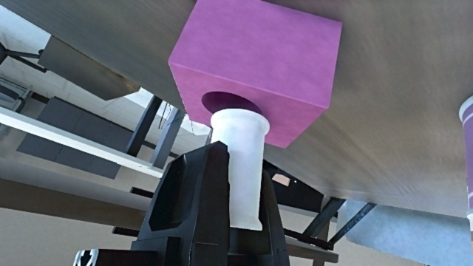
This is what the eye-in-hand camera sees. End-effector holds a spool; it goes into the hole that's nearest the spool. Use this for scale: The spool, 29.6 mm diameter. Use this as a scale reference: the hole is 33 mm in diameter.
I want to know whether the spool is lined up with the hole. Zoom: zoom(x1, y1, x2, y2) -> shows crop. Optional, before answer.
zoom(160, 70, 310, 220)
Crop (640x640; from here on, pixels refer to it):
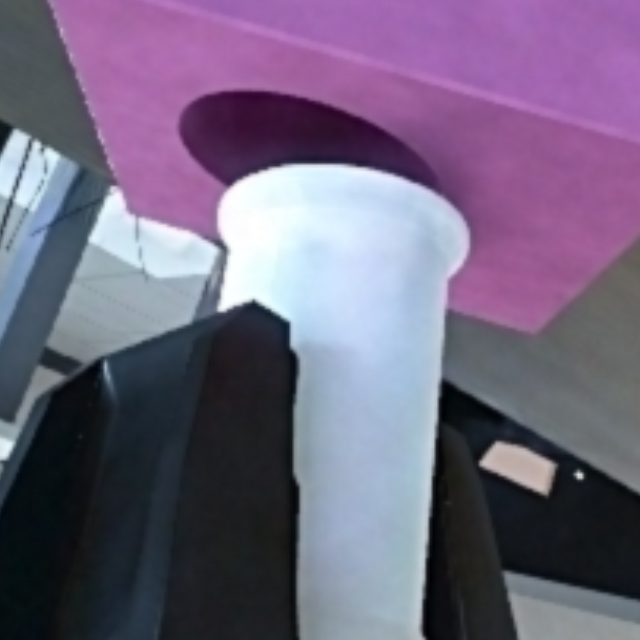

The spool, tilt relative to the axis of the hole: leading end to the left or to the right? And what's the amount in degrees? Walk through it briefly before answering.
Leading end at [343, 227]
30 mm back along its center line: [309, 480]
If it were straight, that would be at [267, 474]
The difference has a component of 41.0 px to the right
At about 9.37 px/mm, that's 41.0 / 9.37 = 4.4 mm
Its rear end leans asin(4.4 / 30) = 8° that way, so its leading end points to the left
So: 8° left

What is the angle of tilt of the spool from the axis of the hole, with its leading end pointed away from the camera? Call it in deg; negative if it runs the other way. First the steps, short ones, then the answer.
If it were straight, the spool would be seen about 68° from end-on
It's seen about 63° from end-on
Its rear end leans 68 - 63 = 5° nearer to the camera, so its leading end points further from the camera
So: 5

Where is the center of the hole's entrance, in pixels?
[309, 169]

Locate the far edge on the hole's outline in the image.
[296, 218]

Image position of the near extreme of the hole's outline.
[325, 104]

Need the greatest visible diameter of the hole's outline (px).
277

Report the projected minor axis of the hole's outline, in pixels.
117

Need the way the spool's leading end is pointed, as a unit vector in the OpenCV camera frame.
[0.12, -0.90, 0.41]

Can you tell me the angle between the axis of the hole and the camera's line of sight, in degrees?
65

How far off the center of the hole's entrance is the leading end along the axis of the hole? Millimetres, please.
5.9 mm

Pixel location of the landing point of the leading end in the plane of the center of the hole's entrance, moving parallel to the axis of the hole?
[356, 184]

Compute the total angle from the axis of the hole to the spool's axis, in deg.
10
